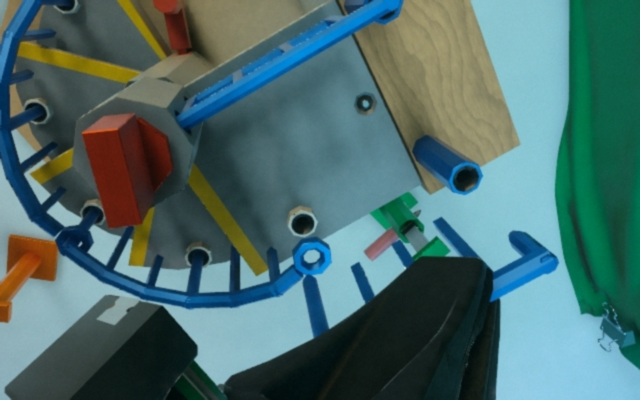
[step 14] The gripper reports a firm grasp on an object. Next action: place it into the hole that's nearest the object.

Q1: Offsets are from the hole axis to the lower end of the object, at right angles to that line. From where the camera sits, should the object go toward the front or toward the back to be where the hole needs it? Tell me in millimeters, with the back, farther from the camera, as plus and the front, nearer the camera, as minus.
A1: -4 mm
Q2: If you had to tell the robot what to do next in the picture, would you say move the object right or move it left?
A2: I'd say move it right.
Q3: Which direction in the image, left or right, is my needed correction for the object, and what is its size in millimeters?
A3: Right, 4 mm
